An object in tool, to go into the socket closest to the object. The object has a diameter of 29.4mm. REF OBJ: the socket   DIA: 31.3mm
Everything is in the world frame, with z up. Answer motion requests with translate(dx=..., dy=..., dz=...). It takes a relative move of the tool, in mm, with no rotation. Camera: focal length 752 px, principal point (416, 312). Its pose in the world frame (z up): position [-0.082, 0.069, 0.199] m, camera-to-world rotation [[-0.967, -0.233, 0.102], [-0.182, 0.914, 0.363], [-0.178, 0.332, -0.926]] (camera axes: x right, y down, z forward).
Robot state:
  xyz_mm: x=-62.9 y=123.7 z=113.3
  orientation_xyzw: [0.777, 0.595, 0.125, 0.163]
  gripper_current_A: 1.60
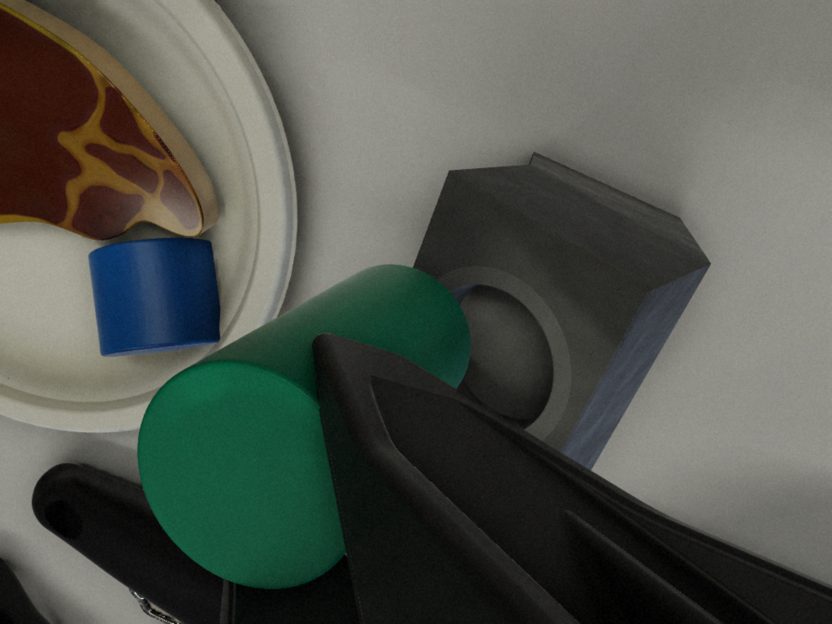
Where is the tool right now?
x=-62.9 y=123.7 z=113.3
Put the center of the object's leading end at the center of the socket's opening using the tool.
translate(dx=-17.0, dy=4.0, dz=-9.0)
